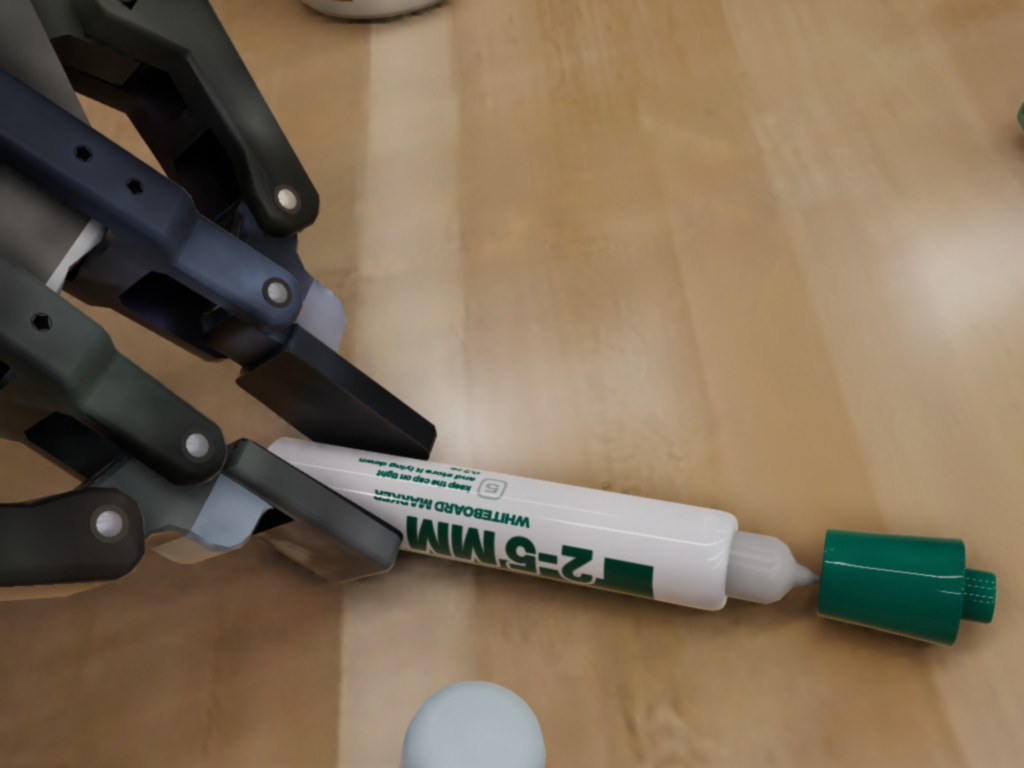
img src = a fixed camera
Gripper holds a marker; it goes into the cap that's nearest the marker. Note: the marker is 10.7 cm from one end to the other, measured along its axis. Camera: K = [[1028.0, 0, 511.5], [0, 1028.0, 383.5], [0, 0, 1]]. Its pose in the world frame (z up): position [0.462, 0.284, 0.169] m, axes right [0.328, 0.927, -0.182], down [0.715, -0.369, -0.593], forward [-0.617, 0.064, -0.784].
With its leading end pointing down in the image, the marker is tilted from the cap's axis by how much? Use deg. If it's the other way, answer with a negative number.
+1.4
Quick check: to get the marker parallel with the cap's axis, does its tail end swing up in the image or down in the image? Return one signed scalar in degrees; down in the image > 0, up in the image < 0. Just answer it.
+1.4
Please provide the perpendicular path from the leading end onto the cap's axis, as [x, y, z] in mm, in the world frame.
[-1.9, 1.3, -1.5]
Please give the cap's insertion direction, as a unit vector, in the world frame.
[0.57, 0.82, 0.00]
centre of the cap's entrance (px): (821, 571)
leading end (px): (818, 579)
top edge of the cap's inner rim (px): (826, 532)
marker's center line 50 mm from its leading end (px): (541, 528)
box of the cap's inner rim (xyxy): [817, 532, 826, 610]
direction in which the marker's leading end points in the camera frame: [0.94, 0.13, -0.31]
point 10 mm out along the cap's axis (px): (762, 562)
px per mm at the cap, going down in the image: 5.8
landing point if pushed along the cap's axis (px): (820, 579)
